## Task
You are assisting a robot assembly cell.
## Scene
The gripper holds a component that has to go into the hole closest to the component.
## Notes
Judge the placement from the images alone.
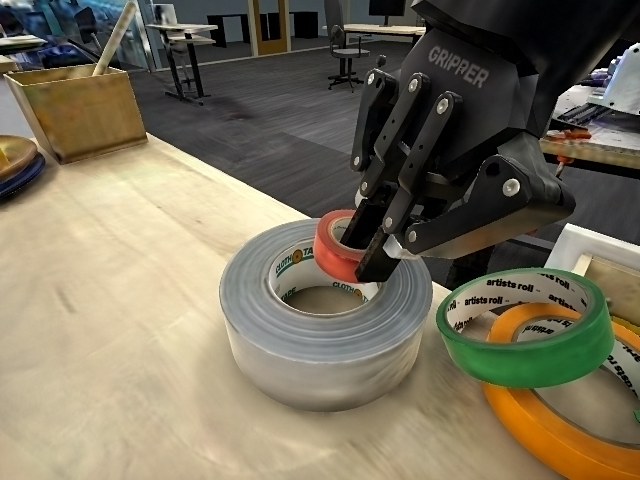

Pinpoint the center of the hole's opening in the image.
(325, 272)
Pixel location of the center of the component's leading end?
(351, 254)
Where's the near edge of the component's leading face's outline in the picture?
(351, 284)
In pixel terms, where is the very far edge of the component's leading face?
(351, 230)
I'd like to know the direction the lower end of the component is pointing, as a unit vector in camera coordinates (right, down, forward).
[-0.13, 0.76, 0.64]
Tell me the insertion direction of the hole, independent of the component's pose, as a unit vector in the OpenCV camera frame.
[0.01, 0.81, 0.59]
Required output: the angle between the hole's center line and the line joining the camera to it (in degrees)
48 degrees
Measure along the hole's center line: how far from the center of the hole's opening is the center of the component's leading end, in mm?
9.1 mm
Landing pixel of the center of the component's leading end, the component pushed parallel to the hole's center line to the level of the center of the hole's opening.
(351, 264)
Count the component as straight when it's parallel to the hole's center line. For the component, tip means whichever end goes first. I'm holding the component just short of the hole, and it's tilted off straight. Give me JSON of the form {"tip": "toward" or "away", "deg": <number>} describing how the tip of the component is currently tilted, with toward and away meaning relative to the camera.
{"tip": "away", "deg": 4}
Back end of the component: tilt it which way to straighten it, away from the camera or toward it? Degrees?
Away from the camera, 4°
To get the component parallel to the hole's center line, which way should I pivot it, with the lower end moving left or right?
Right
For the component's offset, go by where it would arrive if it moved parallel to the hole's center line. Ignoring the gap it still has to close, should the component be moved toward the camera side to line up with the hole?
Yes
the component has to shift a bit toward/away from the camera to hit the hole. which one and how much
toward, 8.8 mm
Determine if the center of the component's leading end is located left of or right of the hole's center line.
Right
